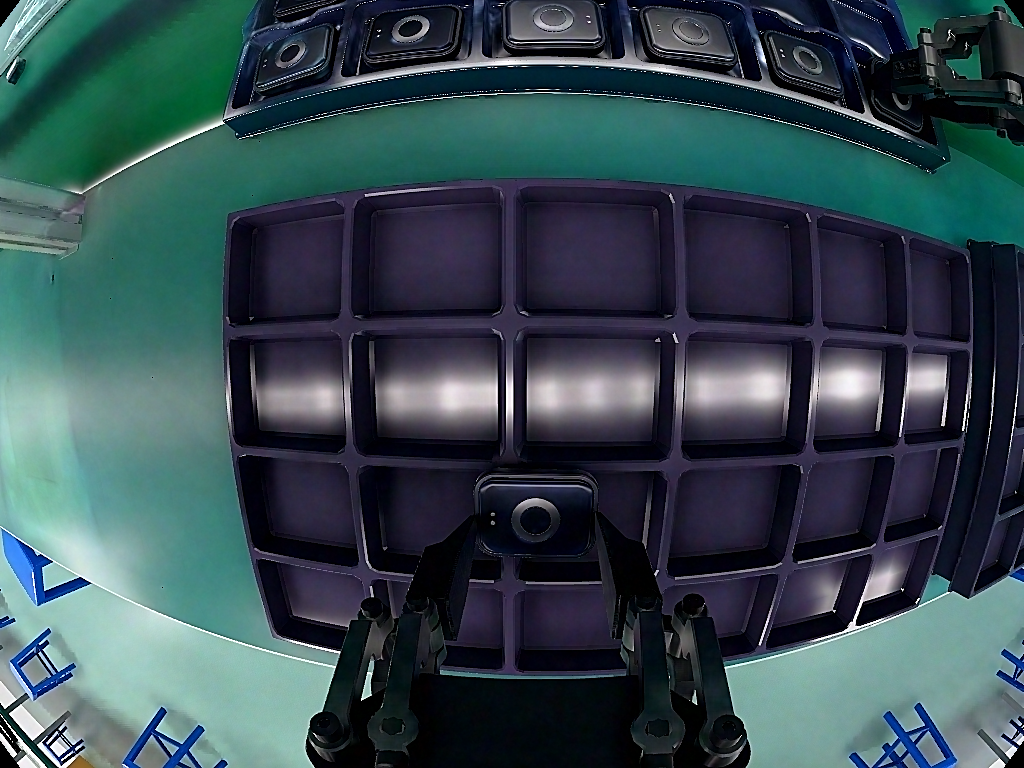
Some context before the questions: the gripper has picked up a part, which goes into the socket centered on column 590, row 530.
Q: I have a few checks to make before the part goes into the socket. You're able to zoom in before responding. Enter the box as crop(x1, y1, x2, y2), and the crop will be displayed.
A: crop(390, 330, 790, 730)
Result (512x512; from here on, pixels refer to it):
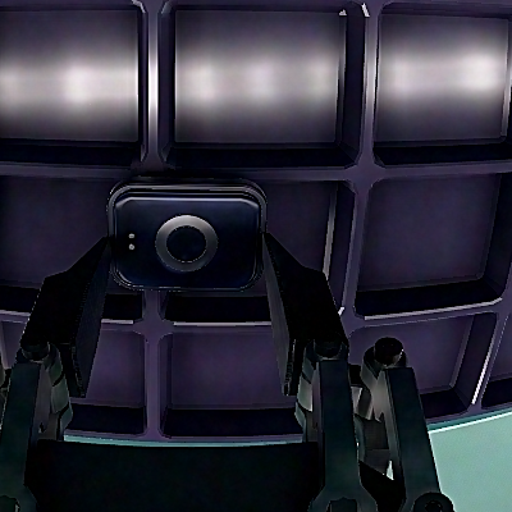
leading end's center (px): (186, 231)
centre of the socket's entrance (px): (256, 257)
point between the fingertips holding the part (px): (186, 241)
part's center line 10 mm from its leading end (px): (186, 243)
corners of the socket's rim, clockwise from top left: (159, 180), (359, 178), (341, 320), (158, 323)
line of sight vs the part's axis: 23 deg
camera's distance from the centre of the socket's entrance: 19.5 cm
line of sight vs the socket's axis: 27 deg
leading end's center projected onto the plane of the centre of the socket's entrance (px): (186, 227)
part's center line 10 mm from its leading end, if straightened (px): (186, 243)
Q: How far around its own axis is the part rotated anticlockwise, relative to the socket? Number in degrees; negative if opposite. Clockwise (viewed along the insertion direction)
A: 0
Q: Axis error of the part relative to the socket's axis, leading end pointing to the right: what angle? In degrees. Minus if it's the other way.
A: 0
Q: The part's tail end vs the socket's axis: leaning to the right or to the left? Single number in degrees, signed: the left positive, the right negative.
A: 0
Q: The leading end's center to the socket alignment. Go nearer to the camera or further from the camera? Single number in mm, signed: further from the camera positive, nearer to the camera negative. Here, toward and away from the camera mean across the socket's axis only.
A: +14.8
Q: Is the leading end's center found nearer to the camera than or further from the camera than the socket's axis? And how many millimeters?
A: nearer, 14.8 mm
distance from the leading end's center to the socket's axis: 26.9 mm
